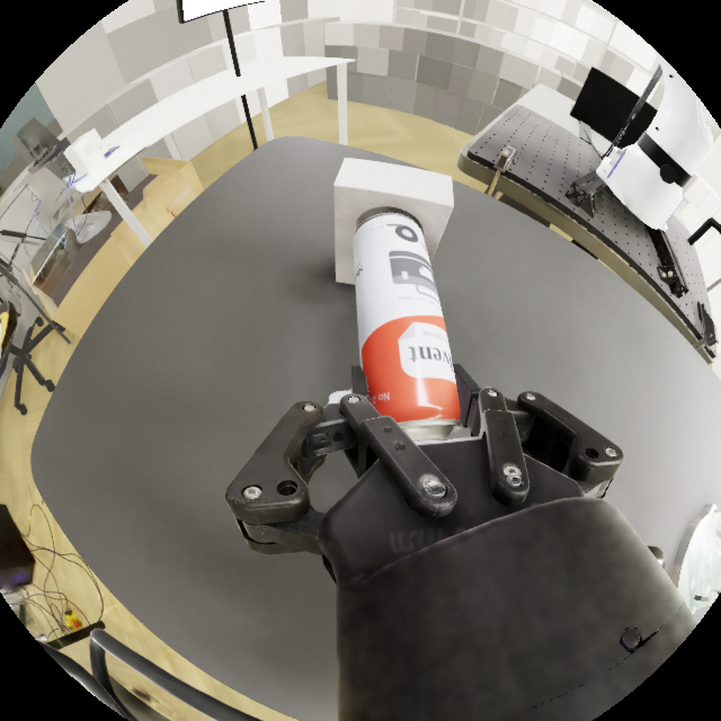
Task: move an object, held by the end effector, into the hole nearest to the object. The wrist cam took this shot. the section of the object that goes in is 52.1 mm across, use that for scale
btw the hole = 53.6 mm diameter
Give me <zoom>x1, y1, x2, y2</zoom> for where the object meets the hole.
<zoom>170, 120, 500, 450</zoom>
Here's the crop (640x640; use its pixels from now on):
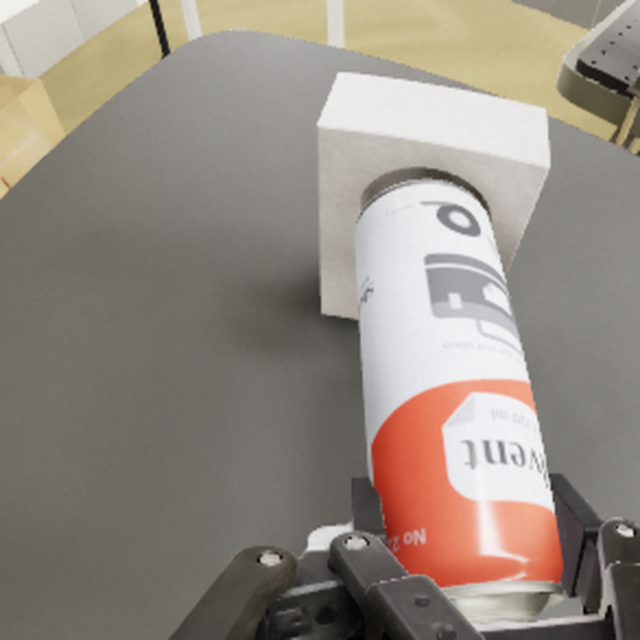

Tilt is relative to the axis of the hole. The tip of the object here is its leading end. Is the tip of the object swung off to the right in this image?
No.

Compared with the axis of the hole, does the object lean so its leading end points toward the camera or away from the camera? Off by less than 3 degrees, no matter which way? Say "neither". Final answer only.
Away

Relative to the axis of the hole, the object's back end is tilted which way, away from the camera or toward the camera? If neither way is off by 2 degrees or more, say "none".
Toward

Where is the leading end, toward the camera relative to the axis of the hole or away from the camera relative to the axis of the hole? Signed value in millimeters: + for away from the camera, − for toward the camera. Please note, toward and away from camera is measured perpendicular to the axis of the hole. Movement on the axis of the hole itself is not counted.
-2.7

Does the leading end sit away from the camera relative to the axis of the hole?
No
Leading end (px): (421, 229)
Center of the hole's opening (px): (424, 218)
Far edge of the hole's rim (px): (417, 260)
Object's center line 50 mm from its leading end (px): (437, 330)
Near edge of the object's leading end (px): (428, 178)
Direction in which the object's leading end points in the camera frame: [-0.06, -0.91, 0.40]
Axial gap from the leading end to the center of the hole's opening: 9.3 mm
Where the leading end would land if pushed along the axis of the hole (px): (424, 213)
